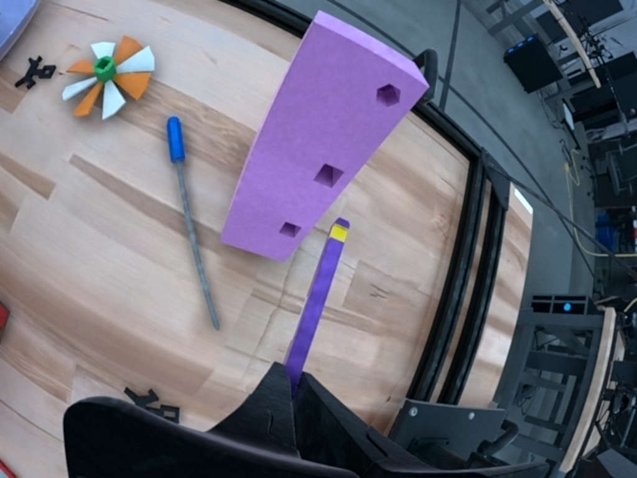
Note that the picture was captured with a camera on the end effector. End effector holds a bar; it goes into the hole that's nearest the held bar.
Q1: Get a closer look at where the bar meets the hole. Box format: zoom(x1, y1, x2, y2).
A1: zoom(260, 130, 440, 310)
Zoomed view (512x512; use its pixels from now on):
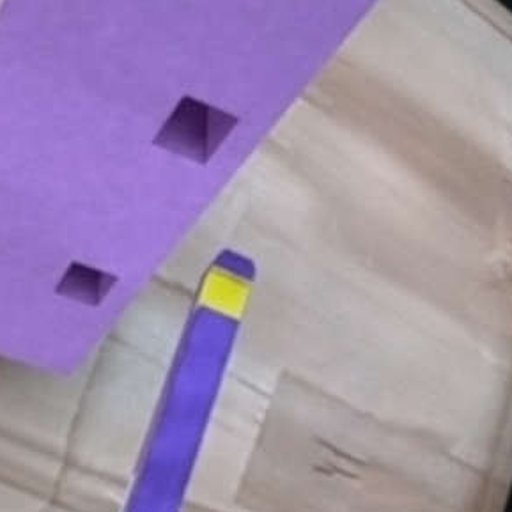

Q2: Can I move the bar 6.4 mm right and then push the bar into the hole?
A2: Not yet. That move goes the wrong way. Swing the bar's back end 15° right and 9° to the near side, pivoting on its leading end. Turn it 9° clockwise, as seen from its back end. Shift the bar 6.4 mm left. Then slide it straight in.

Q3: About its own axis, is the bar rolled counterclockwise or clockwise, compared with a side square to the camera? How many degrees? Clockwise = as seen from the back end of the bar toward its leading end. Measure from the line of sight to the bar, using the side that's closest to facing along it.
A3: 10° clockwise

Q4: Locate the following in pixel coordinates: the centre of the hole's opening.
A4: (194, 130)

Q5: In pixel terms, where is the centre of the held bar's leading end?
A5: (232, 262)

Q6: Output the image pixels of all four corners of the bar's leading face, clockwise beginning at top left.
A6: (222, 242), (259, 259), (241, 280), (206, 265)

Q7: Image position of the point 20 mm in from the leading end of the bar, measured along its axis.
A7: (190, 386)

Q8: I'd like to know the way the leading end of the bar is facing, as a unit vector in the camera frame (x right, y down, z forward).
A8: [0.31, -0.85, 0.43]

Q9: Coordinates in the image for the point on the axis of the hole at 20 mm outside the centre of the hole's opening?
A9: (189, 220)

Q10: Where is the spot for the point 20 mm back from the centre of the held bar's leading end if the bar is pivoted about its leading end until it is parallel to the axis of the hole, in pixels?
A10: (229, 382)

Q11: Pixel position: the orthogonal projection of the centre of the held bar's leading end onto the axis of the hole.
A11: (187, 255)

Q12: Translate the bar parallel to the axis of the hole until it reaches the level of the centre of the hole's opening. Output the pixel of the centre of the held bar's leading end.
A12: (233, 137)
